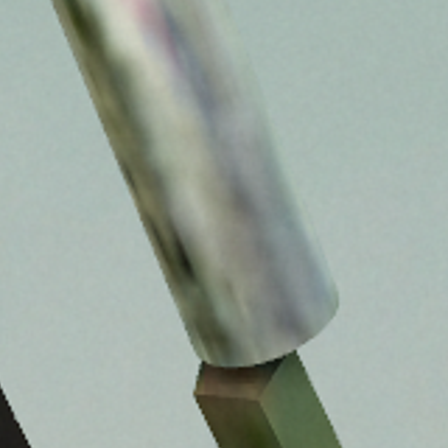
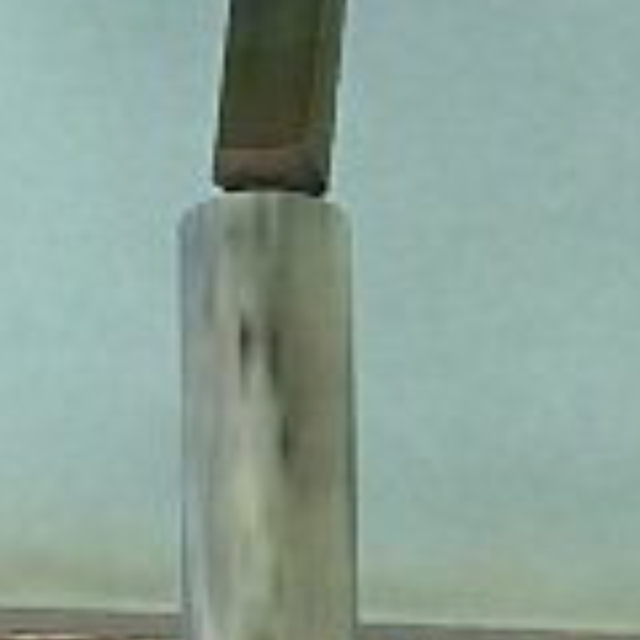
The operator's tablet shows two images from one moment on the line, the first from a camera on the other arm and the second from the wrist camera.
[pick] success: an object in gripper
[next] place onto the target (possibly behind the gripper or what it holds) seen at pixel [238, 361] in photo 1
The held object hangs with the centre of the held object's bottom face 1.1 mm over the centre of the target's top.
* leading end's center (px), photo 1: (265, 320)
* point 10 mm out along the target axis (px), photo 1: (193, 269)
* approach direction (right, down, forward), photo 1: [0.42, 0.64, 0.64]
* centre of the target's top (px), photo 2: (270, 185)
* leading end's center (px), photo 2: (265, 229)
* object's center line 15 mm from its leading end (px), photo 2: (268, 436)
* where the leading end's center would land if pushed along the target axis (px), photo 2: (266, 214)
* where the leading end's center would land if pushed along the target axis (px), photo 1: (270, 331)
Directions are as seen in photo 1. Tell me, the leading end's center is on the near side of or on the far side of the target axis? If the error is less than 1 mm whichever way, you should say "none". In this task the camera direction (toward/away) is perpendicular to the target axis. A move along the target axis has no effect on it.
far side
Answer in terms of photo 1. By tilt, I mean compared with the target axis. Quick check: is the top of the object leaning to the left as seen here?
No.
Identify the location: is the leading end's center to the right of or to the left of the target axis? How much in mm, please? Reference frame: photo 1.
3.4 mm right
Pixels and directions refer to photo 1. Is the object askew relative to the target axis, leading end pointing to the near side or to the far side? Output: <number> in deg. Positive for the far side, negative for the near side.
-7
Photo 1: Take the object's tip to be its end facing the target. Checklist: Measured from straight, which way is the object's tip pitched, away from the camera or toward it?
The tip is pitched 7° toward the camera.
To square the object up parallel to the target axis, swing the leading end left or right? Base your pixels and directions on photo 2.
right
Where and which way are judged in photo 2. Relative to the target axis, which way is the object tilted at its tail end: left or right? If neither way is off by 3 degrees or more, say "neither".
right
